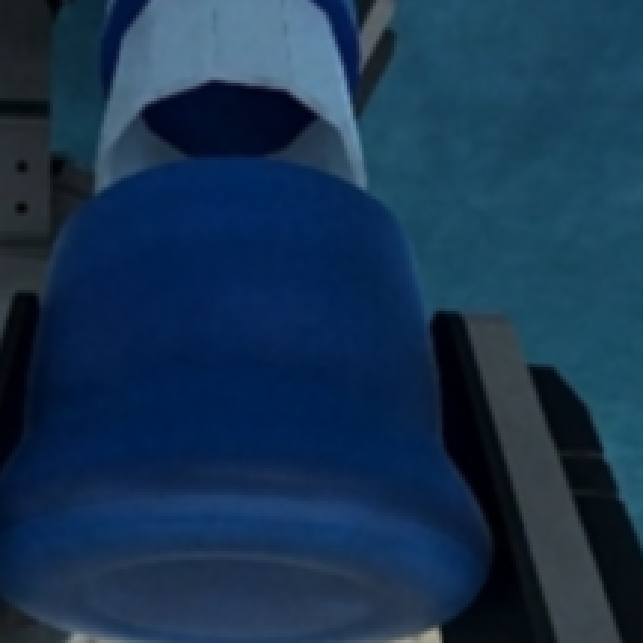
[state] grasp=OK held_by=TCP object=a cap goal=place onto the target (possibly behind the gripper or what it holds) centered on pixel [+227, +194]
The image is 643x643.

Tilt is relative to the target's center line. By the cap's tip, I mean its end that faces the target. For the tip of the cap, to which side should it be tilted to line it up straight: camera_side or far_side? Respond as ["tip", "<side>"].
["tip", "far_side"]
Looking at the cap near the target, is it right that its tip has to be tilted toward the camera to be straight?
No
